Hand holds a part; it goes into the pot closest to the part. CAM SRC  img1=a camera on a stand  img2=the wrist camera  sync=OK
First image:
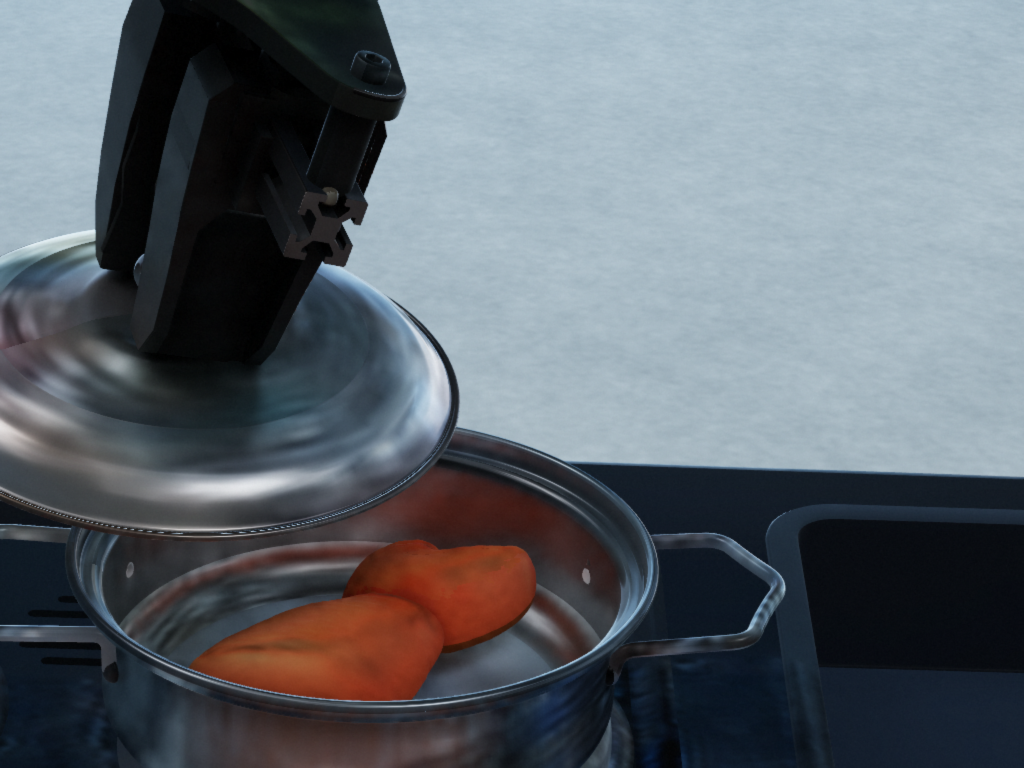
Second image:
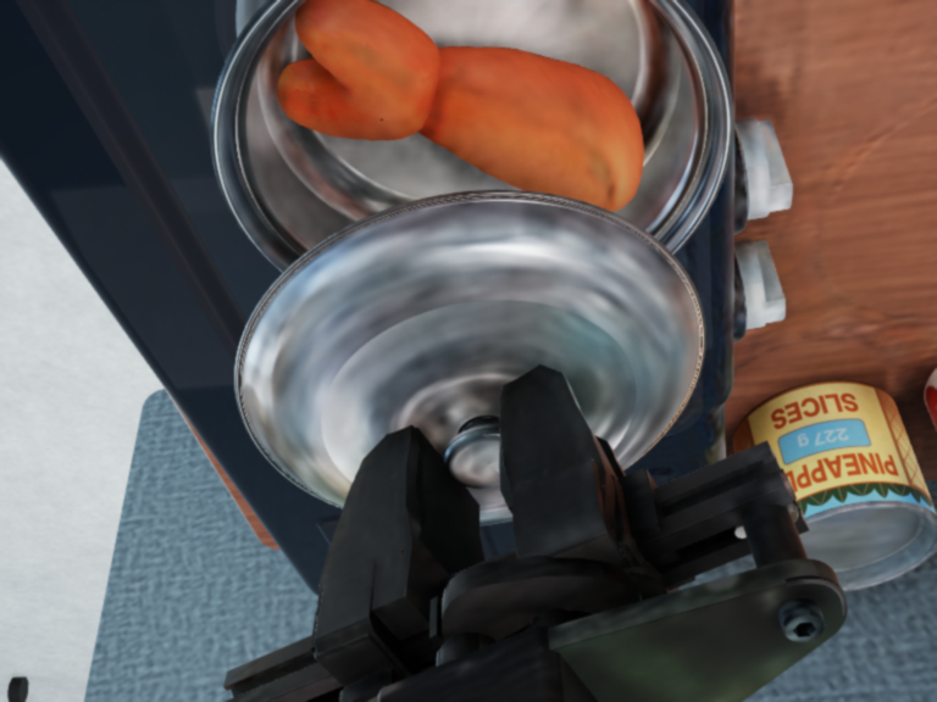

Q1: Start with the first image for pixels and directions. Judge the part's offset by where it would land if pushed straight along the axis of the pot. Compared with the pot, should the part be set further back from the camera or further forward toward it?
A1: Further forward

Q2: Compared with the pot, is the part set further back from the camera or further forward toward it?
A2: Further back

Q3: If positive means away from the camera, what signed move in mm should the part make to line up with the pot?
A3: -10 mm

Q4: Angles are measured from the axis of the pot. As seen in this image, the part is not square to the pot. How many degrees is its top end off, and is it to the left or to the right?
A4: 4 degrees, to the right

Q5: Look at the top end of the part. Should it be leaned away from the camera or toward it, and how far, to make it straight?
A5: Away from the camera, 6 degrees

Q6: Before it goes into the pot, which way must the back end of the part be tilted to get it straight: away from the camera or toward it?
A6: The back end must be tilted 6° away from the camera.

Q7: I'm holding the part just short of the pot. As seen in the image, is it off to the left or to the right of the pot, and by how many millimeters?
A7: To the left, 31 mm

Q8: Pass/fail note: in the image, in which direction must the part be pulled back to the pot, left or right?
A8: Right
